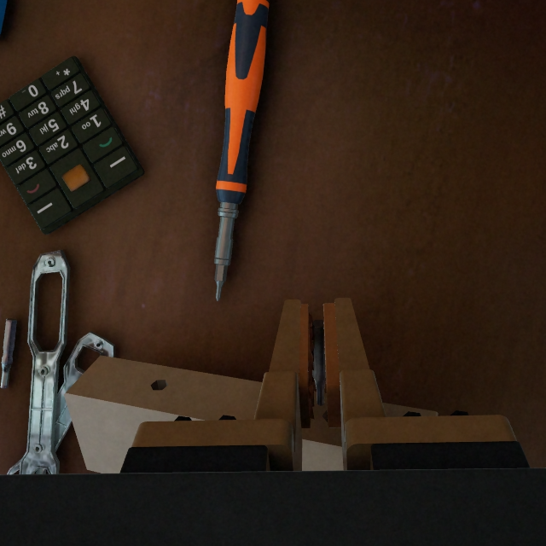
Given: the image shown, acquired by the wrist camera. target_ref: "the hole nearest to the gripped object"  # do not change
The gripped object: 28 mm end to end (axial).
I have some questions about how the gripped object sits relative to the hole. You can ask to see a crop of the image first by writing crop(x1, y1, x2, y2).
crop(250, 330, 380, 460)
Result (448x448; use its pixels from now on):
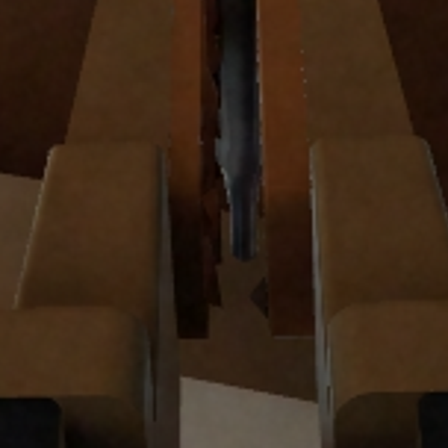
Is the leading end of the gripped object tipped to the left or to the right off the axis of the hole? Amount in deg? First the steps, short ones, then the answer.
Leading end at (244, 255)
20 mm back along its center line: (239, 60)
If it were straight, that would be at (237, 61)
The difference has a component of 1.9 px to the right
At about 12.7 px/mm, that's 1.9 / 12.7 = 0.1 mm
Its tail end leans asin(0.1 / 20) = 0° that way
Answer: 0°
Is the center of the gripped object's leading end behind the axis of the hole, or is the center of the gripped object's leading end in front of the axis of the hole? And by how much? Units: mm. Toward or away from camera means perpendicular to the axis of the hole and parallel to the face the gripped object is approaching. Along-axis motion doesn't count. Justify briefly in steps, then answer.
Leading end at (244, 255), hole at (282, 296)
Gap along the axis ≈ 2.8 mm
Pushed straight in, it lands at (245, 281)
Its miss has a component of 15.7 px away from the viewer
Scale that way ≈ 8.3 px/mm
Offset = 15.7 / 8.3 = 1.9 mm
Answer: 1.9 mm behind
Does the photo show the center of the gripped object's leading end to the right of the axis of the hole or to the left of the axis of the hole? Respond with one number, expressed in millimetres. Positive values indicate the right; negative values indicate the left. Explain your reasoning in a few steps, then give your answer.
Leading end at (244, 255), hole at (282, 296)
Gap along the axis ≈ 2.8 mm
Pushed straight in, it lands at (245, 281)
Its miss has a component of 36.6 px to the left
Scale that way ≈ 11.97 px/mm
Offset = 36.6 / 11.97 = 3.1 mm
Answer: -3.1
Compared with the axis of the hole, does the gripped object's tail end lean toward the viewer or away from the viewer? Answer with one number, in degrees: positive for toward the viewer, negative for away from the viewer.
-1
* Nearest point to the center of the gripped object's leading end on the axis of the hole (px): (282, 270)
